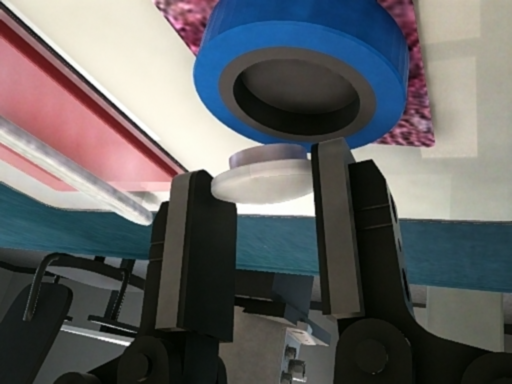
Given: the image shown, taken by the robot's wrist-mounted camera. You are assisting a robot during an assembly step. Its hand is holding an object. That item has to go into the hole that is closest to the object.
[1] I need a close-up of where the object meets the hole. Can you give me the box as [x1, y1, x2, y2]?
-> [160, 0, 430, 270]
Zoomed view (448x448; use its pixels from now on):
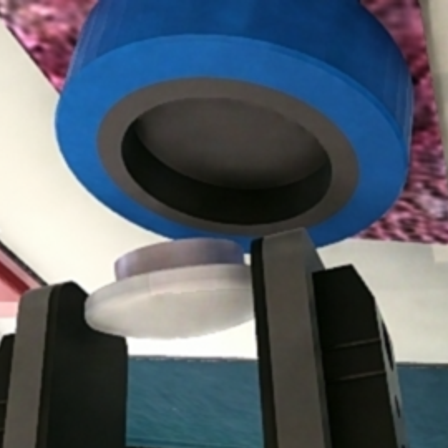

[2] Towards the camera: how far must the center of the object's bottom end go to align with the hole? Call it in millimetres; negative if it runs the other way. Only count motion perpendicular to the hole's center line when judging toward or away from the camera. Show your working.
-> Leading end at (178, 258), hole at (224, 168)
Gap along the axis ≈ 11.3 mm
Pushed straight in, it lands at (192, 194)
Its miss has a component of 31.3 px farther from the camera
Scale that way ≈ 3.76 px/mm
Offset = 31.3 / 3.76 = 8.3 mm
Answer: +8.3

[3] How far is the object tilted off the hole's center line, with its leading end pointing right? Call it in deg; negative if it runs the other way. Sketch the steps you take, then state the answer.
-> Leading end at (178, 258)
10 mm back along its center line: (187, 324)
If it were straight, that would be at (165, 320)
The difference has a component of 22.0 px right
At about 6.95 px/mm, that's 22.0 / 6.95 = 3.2 mm
Its rear end leans asin(3.2 / 10) = 19° that way, so its leading end points left
Answer: -19

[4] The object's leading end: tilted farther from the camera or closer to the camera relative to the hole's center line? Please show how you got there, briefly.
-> If it were straight, the object would be seen about 63° from end-on
It's seen about 74° from end-on
Its rear end leans 74 - 63 = 11° farther from the camera, so its leading end points closer to the camera
Answer: Closer
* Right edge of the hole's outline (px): (328, 189)
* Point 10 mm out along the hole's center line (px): (212, 228)
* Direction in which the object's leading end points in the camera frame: [-0.12, -0.97, 0.20]
